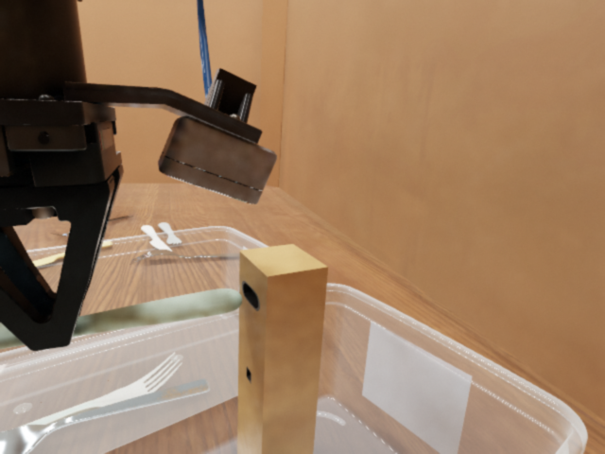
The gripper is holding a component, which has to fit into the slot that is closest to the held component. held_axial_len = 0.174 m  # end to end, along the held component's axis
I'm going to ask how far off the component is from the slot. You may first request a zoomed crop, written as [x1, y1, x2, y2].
[70, 150, 320, 400]
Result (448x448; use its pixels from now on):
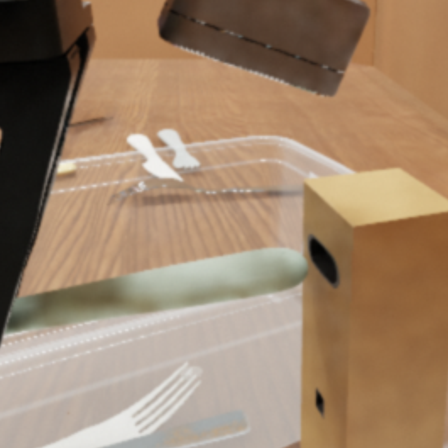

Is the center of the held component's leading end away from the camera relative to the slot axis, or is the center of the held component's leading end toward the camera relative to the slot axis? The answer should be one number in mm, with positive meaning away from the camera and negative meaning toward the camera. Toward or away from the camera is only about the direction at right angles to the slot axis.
7.5

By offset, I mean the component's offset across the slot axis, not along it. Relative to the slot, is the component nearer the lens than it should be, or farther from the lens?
Farther
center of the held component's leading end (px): (306, 263)
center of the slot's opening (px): (322, 260)
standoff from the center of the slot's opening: 3.0 mm
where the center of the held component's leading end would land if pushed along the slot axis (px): (314, 261)
